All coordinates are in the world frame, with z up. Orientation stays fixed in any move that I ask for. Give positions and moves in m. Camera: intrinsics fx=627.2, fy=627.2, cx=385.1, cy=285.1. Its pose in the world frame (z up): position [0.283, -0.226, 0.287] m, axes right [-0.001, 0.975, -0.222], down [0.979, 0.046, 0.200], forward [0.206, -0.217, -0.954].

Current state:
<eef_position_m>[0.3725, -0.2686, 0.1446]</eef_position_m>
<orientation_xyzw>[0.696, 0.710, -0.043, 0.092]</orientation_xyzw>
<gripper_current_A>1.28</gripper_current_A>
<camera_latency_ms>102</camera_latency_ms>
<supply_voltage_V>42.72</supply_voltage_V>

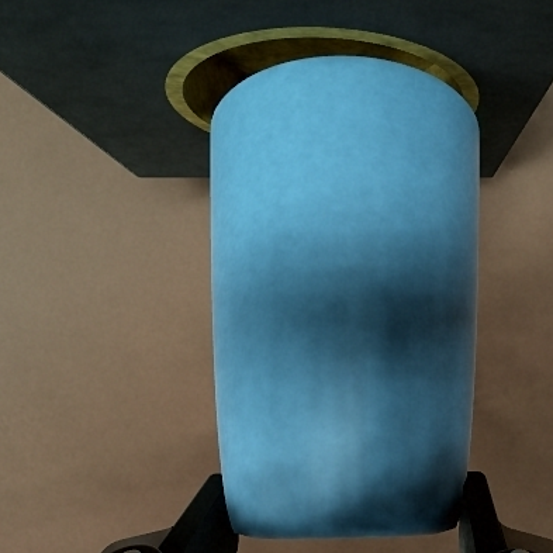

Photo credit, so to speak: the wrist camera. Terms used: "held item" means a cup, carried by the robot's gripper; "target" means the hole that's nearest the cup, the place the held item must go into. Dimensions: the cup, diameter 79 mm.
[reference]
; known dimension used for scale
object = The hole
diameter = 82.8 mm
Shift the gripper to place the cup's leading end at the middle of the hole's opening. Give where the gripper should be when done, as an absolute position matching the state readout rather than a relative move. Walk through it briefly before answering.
Now at [0.3725, -0.2686, 0.1446]
Move by [-0.0109, -0.0070, -0.0019]
x: 0.3725 - 0.0109 = 0.3616
y: -0.2686 - 0.0070 = -0.2756
z: 0.1446 - 0.0019 = 0.1427
Answer: [0.3616, -0.2756, 0.1427]
